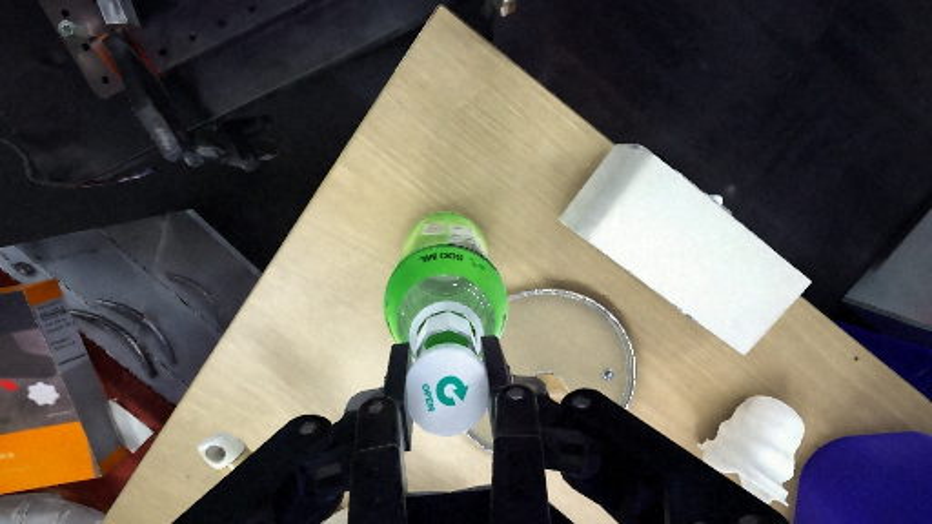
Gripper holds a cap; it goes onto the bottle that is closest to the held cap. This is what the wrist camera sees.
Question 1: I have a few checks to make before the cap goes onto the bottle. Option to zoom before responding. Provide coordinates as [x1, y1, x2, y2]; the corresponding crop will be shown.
[350, 280, 540, 470]
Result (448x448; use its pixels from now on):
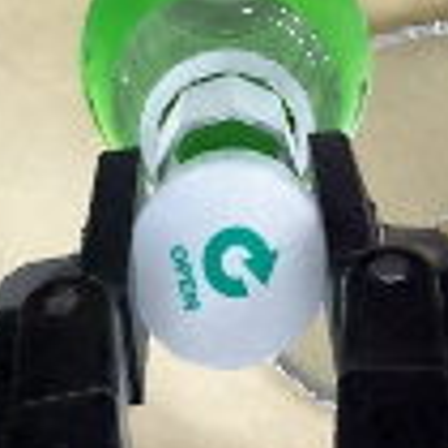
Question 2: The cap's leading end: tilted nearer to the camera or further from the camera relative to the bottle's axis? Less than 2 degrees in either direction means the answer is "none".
Further
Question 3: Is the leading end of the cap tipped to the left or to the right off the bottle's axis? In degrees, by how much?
Right, 1 degree
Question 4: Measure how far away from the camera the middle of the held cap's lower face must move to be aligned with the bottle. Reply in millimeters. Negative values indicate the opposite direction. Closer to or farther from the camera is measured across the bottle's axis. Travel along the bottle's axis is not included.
-6.9
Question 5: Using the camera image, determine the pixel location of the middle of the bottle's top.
(228, 178)
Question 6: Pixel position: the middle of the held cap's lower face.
(231, 241)
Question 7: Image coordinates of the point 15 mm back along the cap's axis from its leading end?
(229, 256)
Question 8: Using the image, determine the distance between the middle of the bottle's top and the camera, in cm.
18.1 cm
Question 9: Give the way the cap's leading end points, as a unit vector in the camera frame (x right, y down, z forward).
[-0.02, 0.12, 0.99]
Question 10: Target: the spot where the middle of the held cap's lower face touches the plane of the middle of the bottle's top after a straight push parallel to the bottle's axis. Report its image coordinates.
(231, 215)
